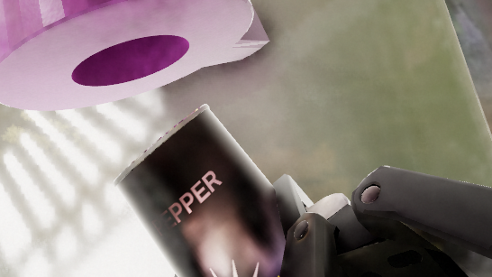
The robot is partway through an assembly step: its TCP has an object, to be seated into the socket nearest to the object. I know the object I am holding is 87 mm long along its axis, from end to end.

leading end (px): [161, 141]
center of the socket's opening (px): [133, 62]
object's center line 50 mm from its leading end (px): [256, 268]
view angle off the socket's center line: 71 degrees
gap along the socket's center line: 28.4 mm
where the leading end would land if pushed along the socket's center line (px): [140, 70]
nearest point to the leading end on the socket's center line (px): [156, 139]
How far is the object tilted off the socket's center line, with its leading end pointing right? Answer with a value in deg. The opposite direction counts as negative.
-20
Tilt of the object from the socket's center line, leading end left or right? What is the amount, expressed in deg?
left, 20 degrees
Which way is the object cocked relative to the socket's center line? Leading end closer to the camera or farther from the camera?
closer
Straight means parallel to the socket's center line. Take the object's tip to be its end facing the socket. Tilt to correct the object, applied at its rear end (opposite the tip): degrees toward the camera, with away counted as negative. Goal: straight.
2°
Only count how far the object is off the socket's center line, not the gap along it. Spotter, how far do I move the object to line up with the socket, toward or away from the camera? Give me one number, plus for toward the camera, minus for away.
+11.2 mm
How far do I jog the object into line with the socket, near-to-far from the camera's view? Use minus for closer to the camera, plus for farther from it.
-11.2 mm
